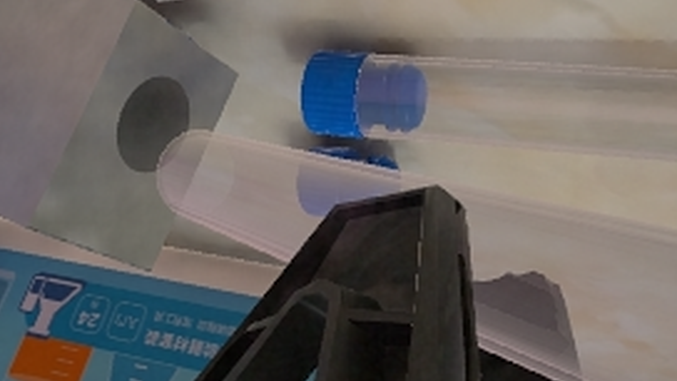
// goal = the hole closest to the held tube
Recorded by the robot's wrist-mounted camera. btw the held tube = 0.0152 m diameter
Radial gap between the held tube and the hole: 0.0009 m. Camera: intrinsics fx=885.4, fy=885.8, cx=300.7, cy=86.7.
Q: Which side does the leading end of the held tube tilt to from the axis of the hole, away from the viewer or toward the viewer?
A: away

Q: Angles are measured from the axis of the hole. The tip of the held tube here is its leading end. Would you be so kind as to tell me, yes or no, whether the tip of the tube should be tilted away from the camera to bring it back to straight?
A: No

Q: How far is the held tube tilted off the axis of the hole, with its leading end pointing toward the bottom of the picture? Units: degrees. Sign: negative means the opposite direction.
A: 2

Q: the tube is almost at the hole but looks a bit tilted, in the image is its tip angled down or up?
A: its tip is angled down.

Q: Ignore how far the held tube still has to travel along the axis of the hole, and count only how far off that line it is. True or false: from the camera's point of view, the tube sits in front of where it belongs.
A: False

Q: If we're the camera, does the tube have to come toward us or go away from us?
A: toward us

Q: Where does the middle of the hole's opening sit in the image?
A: (154, 124)

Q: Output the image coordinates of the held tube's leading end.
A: (198, 174)

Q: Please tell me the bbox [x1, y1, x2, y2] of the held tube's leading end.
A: [156, 130, 238, 218]

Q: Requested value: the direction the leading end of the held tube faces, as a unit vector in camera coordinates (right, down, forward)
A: [-0.47, -0.03, 0.88]

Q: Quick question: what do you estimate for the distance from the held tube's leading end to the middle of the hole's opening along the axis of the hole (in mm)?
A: 7 mm

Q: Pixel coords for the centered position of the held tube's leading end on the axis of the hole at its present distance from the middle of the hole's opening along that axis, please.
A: (183, 134)

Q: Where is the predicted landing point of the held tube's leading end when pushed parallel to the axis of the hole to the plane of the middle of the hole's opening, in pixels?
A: (170, 163)

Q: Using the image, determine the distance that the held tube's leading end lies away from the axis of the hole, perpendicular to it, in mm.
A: 9 mm
